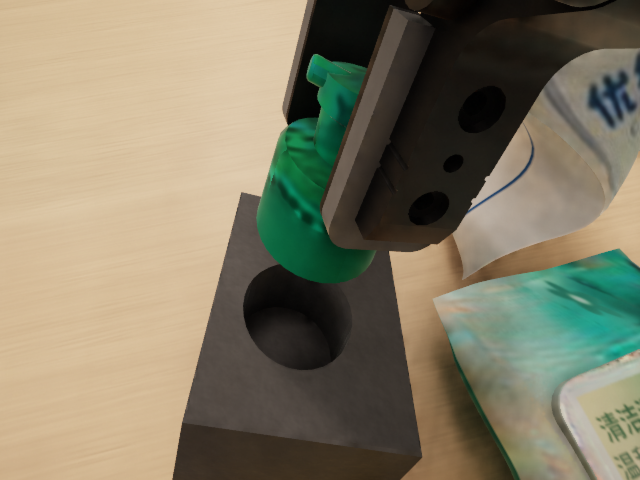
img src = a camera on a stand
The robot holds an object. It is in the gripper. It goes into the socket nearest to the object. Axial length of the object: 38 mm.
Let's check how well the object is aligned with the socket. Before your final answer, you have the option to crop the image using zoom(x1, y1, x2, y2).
zoom(120, 120, 400, 400)
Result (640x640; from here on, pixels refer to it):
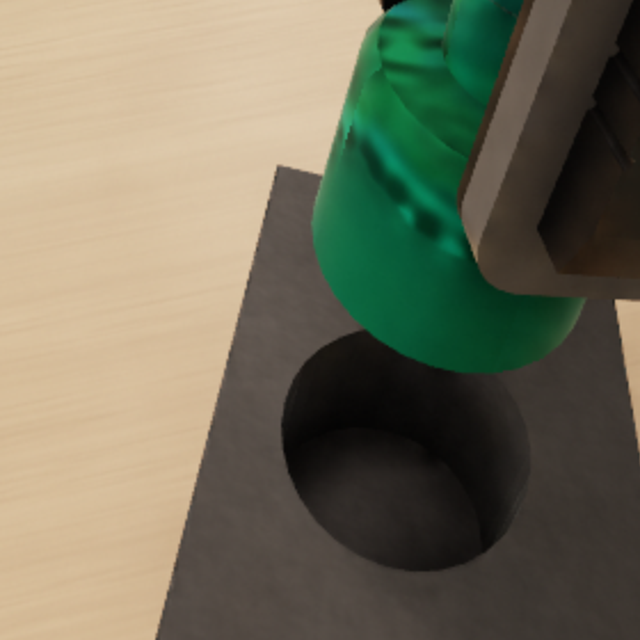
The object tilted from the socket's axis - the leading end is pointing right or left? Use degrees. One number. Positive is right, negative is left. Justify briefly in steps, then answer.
Leading end at (452, 248)
10 mm back along its center line: (479, 171)
If it were straight, that would be at (480, 171)
The difference has a component of 0.8 px left
At about 10.32 px/mm, that's 0.8 / 10.32 = 0.1 mm
Its back end leans asin(0.1 / 10) = 1° that way, so its leading end points right
Answer: 1
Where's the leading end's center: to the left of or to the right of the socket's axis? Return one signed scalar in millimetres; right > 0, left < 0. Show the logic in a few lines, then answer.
Leading end at (452, 248), socket at (410, 436)
Gap along the axis ≈ 32.1 mm
Pushed straight in, it lands at (381, 443)
Its miss has a component of 24.8 px left
Scale that way ≈ 8.07 px/mm
Offset = 24.8 / 8.07 = 3.1 mm
Answer: -3.1
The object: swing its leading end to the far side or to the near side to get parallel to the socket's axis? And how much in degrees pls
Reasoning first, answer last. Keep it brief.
If it were straight, the object would be seen about 53° from end-on
It's seen about 53° from end-on
Its back end leans 53 - 53 = 0°
Answer: 0°
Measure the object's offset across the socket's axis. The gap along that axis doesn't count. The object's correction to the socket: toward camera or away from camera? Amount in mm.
Away from camera, 2.8 mm.
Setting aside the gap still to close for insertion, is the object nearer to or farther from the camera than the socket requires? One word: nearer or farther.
nearer
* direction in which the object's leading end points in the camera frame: [-0.27, 0.73, 0.62]
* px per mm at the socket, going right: 8.0
